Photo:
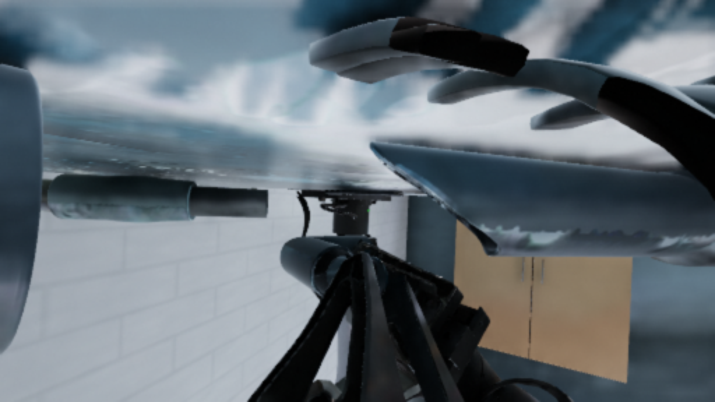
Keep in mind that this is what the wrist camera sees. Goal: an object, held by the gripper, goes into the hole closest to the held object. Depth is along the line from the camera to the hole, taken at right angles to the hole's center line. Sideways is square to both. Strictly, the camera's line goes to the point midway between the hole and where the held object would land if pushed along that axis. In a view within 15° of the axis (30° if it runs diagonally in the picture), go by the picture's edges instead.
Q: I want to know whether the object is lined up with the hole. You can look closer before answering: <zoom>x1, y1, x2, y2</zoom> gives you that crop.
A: <zoom>250, 200, 390, 340</zoom>
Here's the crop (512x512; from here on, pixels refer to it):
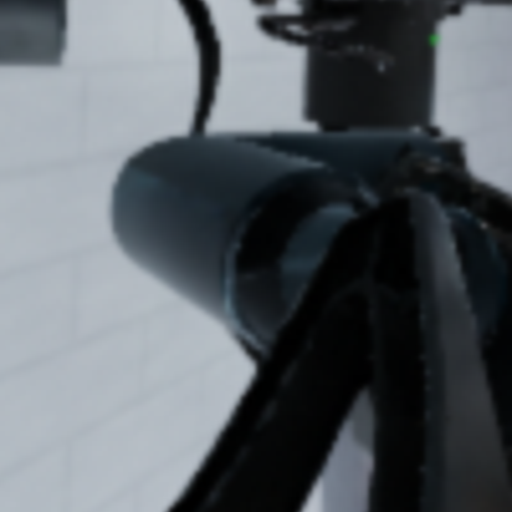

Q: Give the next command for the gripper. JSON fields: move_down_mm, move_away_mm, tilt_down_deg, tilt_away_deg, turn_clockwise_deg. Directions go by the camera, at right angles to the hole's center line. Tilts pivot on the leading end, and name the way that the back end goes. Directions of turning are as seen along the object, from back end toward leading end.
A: {"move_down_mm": 0.0, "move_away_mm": -1.7, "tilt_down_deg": 11, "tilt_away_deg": -2, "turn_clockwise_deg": 0}
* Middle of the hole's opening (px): (313, 264)
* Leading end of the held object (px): (336, 274)
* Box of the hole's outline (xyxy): [234, 181, 386, 349]
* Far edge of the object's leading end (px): (385, 298)
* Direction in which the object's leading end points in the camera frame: [-0.62, 0.14, 0.77]
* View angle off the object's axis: 35.3°
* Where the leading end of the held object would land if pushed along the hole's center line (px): (323, 268)
